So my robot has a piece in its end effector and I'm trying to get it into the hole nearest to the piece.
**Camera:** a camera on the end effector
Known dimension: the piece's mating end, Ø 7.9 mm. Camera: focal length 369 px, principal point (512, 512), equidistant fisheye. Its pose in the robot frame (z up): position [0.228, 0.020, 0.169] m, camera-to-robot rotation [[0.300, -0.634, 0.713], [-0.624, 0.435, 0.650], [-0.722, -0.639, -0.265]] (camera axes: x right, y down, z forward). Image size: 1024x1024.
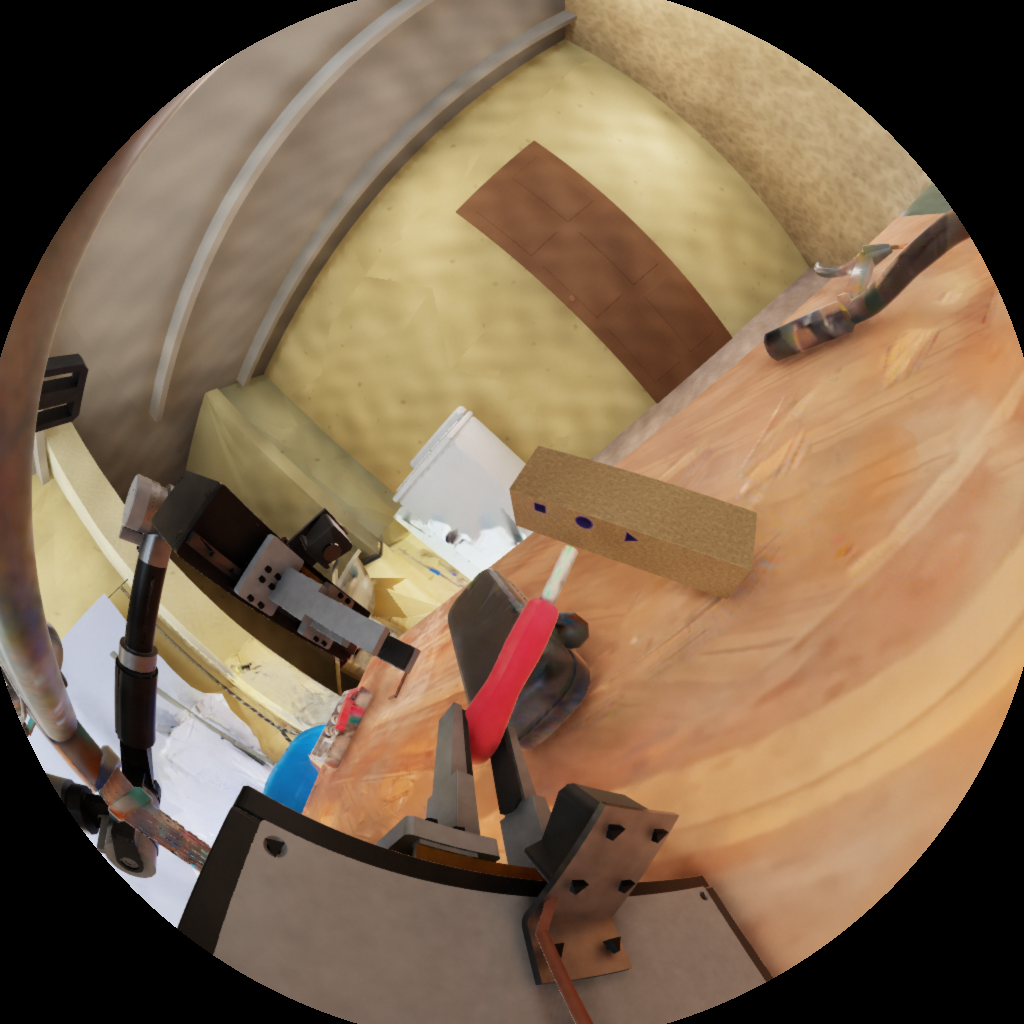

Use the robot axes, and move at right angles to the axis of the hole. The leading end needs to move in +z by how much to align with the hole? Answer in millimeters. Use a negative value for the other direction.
-2

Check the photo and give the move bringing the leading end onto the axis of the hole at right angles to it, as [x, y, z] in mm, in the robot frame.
[0.9, 3.1, -1.9]

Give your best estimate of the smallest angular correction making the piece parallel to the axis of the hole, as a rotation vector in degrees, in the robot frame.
[1, 5, 6]

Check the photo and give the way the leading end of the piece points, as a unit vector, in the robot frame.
[0.92, -0.38, 0.09]

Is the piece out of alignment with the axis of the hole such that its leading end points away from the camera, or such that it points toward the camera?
toward

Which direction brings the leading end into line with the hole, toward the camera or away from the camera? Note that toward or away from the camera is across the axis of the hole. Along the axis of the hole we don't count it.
away

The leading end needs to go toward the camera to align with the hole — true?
no

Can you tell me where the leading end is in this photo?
(571, 549)

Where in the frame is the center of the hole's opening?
(583, 522)

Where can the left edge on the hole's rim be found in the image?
(576, 519)

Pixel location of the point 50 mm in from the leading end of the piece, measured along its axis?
(526, 640)

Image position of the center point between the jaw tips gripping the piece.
(477, 726)

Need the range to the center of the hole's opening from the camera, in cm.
19.9 cm

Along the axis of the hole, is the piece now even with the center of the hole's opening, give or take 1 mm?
no

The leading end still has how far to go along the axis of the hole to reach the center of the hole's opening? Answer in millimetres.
20 mm

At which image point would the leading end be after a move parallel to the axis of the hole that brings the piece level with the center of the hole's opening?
(585, 519)

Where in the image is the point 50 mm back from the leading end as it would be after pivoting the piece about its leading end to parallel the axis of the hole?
(526, 636)

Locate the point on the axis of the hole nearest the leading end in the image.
(569, 552)

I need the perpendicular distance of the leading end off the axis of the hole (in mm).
4 mm
